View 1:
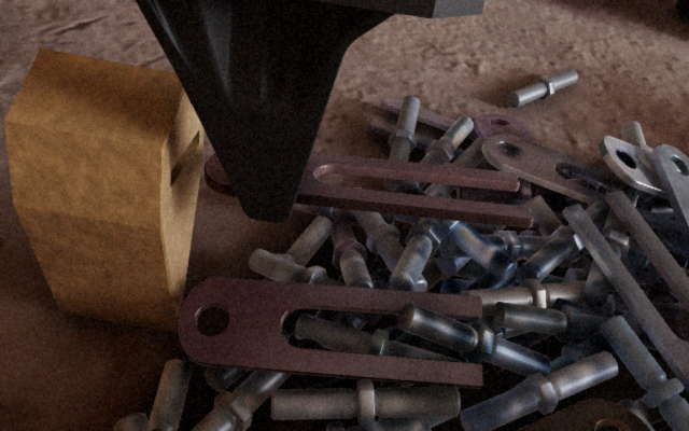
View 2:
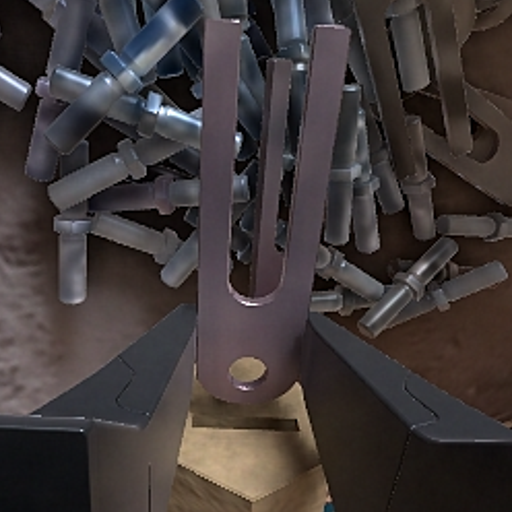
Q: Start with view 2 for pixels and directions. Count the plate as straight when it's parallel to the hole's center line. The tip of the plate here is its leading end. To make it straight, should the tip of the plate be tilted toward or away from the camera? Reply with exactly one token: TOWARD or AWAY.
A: TOWARD
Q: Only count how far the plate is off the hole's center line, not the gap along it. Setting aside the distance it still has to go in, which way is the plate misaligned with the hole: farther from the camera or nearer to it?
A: Farther
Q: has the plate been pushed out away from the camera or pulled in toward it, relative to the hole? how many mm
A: pushed out away from the camera, 1.9 mm
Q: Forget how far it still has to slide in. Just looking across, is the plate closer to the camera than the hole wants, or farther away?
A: farther away
